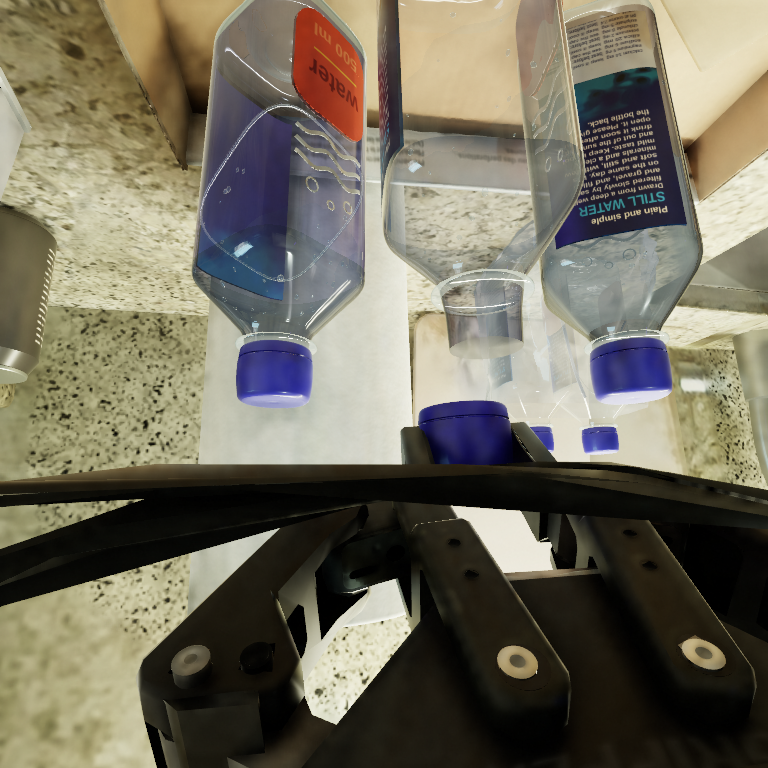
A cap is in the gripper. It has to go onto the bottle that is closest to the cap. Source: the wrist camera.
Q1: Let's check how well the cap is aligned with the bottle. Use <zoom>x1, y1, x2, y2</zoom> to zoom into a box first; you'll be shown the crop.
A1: <zoom>390, 310, 570, 490</zoom>
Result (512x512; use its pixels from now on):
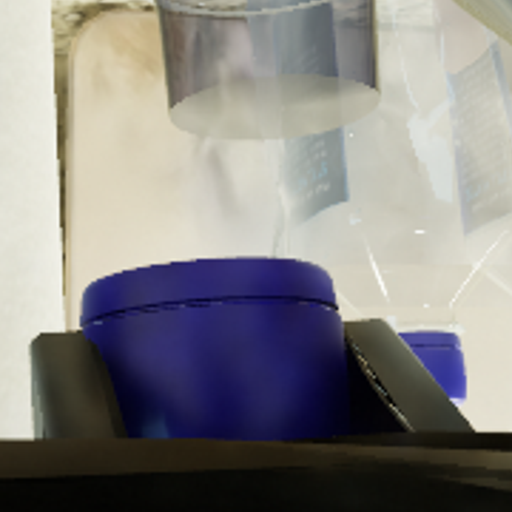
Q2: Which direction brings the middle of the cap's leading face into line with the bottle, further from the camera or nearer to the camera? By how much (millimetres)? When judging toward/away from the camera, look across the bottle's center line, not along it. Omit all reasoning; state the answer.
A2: 12.1 mm nearer
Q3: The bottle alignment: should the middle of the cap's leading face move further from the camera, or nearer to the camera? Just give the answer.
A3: nearer
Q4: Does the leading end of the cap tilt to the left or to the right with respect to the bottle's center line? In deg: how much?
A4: 1° left
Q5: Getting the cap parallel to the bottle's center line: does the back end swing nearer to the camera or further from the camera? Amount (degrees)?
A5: 1° nearer
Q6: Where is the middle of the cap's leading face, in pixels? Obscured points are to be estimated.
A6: [204, 282]
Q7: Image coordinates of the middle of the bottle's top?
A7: [273, 110]
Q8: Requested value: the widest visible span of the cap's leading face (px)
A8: 251
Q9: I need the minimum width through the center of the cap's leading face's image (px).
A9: 46
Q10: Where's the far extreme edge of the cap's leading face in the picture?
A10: [208, 302]
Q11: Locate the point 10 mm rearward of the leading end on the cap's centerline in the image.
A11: [211, 366]
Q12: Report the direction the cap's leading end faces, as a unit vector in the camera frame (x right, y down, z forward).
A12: [-0.05, -0.97, 0.24]
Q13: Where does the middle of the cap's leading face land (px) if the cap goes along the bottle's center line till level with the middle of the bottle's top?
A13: [195, 147]
